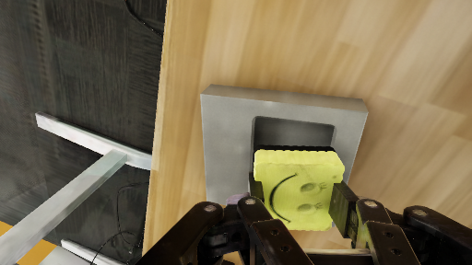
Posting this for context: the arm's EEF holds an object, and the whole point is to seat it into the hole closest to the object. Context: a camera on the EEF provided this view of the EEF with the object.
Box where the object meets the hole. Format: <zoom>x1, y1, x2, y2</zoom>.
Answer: <zoom>210, 105, 370, 265</zoom>
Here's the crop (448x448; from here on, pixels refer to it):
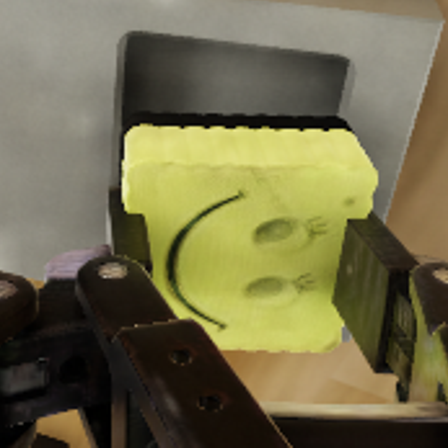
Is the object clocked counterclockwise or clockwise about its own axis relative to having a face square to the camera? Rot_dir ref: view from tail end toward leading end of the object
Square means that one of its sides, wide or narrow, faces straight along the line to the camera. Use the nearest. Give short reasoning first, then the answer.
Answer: Across its leading end, its midline runs from (117, 204) to (332, 209)
Square to the camera, that would run from (121, 231) to (333, 181)
So it's rolled about 18° clockwise
Answer: clockwise
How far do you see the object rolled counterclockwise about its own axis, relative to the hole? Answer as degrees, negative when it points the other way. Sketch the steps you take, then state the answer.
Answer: Across its leading end, its midline runs from (117, 204) to (332, 209)
Matched to the hole, that would run from (117, 203) to (332, 210)
So it's rolled about 0°
Answer: 0
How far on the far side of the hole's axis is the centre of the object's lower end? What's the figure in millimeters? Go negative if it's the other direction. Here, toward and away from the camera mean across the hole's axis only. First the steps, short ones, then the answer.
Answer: Leading end at (224, 206), hole at (220, 141)
Gap along the axis ≈ 13.1 mm
Pushed straight in, it lands at (228, 174)
Its miss has a component of 31.5 px farther from the camera
Scale that way ≈ 3.29 px/mm
Offset = 31.5 / 3.29 = 9.6 mm
Answer: 9.6
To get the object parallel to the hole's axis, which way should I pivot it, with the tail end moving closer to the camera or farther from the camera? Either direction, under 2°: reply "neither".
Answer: farther
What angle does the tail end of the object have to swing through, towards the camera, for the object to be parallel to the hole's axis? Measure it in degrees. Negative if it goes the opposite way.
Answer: -4
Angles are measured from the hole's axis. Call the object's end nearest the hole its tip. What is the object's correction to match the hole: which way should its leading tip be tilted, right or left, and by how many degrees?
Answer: Right, 13 degrees
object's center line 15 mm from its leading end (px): (235, 247)
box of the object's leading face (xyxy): [112, 108, 352, 293]
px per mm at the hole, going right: 4.2
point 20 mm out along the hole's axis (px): (213, 190)
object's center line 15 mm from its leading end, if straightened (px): (219, 249)
